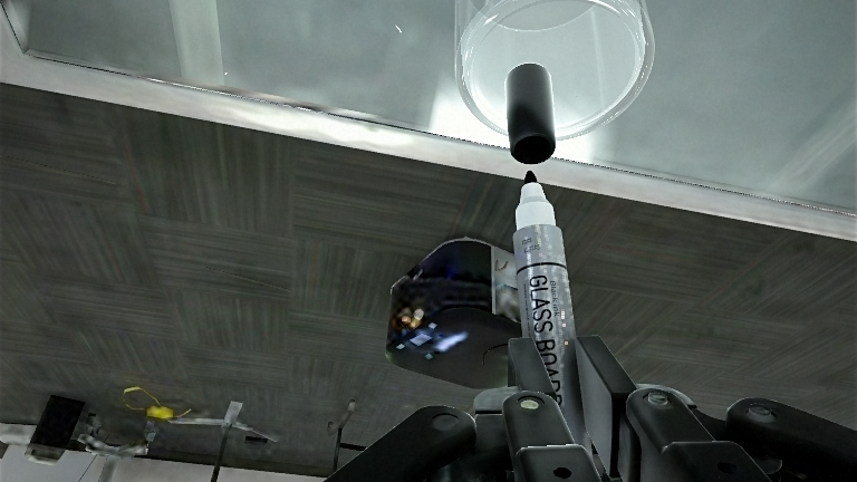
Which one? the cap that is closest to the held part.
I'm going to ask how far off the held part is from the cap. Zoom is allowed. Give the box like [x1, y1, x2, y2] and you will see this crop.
[450, 120, 600, 270]
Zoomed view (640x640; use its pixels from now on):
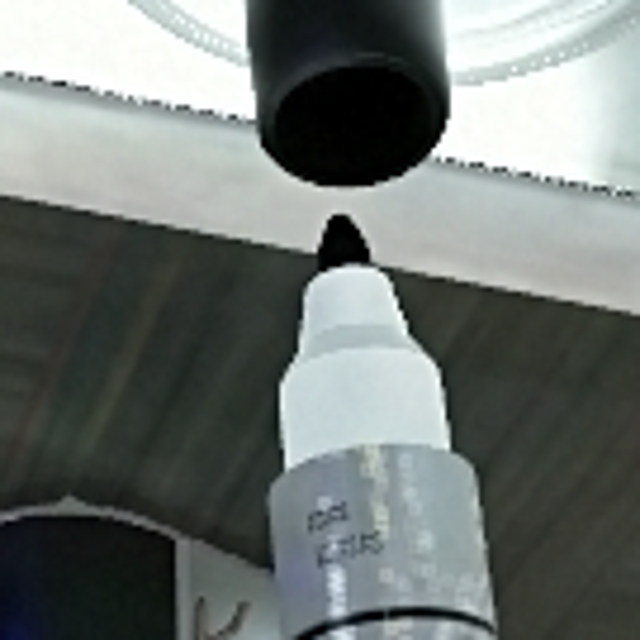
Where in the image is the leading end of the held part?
(339, 217)
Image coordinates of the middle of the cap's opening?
(353, 124)
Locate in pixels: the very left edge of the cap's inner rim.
(272, 132)
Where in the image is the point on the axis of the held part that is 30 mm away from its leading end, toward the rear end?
(379, 559)
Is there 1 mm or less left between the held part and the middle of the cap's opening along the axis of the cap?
no
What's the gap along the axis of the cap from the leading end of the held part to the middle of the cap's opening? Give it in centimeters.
1.17 cm
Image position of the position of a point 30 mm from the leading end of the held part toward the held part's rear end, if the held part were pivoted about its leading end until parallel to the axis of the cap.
(359, 521)
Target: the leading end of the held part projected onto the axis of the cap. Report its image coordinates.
(360, 228)
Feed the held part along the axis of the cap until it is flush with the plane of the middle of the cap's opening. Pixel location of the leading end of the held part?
(332, 112)
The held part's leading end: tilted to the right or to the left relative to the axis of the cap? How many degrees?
left, 2 degrees
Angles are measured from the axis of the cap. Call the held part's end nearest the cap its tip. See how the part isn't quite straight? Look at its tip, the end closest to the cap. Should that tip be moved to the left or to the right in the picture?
Right
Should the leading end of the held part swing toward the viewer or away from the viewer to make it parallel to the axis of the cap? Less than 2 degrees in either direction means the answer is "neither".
away
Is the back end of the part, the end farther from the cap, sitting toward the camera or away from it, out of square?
Away from it
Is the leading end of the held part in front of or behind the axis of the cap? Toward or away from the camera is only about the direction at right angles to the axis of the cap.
in front
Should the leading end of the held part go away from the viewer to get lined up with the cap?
yes
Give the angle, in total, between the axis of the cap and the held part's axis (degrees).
12 degrees
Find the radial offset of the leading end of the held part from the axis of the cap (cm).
0.23 cm
